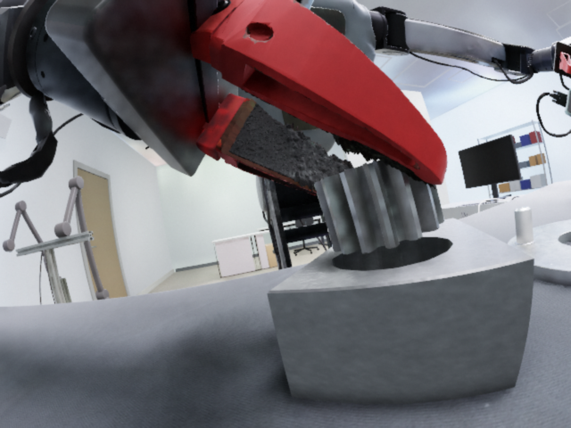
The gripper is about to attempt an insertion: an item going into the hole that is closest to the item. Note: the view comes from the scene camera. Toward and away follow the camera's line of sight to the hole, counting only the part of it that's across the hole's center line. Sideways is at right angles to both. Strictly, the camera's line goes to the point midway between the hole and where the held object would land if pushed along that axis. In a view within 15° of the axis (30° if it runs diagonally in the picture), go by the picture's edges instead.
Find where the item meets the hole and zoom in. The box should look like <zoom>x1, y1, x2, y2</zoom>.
<zoom>320, 140, 540, 360</zoom>
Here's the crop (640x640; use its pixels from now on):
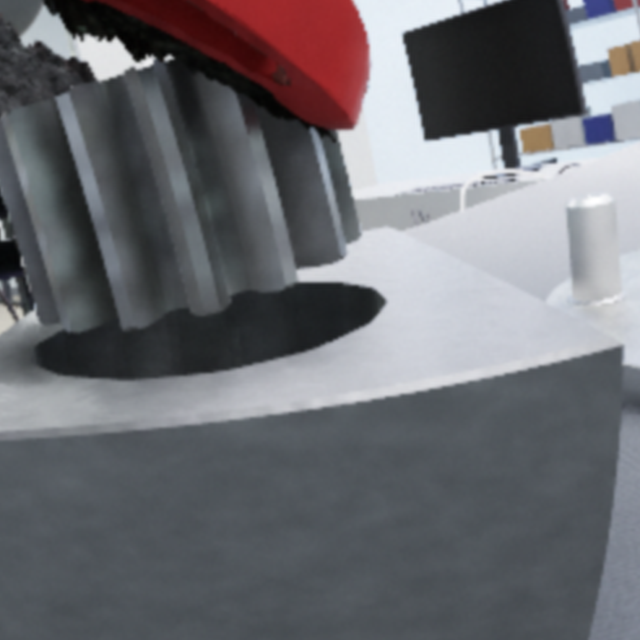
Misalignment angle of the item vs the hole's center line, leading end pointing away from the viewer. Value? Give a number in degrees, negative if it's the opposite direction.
4
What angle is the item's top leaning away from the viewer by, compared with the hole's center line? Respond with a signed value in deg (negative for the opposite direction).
-4
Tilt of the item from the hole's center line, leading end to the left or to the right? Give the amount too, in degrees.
5 deg right
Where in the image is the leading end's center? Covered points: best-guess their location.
x=198, y=272
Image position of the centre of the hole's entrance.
x=207, y=322
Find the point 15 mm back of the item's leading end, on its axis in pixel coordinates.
x=167, y=157
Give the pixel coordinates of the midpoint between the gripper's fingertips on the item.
x=198, y=144
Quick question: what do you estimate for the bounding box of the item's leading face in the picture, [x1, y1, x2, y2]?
[40, 223, 362, 334]
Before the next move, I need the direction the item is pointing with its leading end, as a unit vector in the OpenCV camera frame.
[0.29, 0.96, 0.01]
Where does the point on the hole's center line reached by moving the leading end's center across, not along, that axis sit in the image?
x=200, y=272
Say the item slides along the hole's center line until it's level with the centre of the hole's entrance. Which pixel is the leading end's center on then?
x=206, y=323
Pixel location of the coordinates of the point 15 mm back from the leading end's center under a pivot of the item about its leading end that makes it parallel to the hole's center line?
x=178, y=154
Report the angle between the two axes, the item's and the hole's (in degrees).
6
